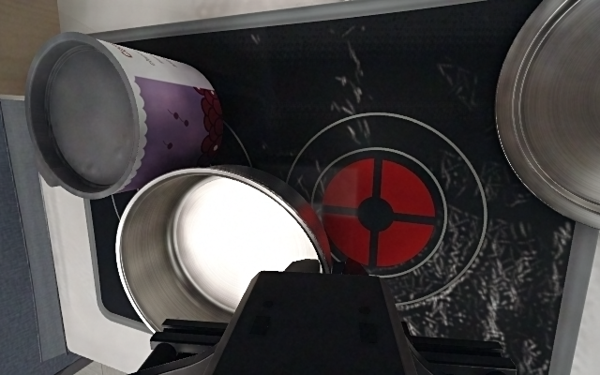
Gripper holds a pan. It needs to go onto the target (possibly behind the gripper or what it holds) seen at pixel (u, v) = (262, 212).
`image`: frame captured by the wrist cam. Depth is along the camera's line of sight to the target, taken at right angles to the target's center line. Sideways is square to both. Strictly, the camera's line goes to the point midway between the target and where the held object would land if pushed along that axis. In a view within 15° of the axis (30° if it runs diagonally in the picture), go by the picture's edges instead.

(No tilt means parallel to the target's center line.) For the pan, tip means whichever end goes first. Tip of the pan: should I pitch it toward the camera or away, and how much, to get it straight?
Toward, 2°
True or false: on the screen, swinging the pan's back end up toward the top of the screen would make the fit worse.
False
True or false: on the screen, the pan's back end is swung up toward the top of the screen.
False
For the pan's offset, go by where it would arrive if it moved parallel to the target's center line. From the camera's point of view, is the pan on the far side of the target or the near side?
The far side
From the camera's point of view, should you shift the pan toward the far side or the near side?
The near side
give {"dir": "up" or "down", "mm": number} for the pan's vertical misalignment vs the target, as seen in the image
{"dir": "down", "mm": 11}
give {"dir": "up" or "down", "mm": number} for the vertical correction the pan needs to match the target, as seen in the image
{"dir": "up", "mm": 11}
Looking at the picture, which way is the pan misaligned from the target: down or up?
Down
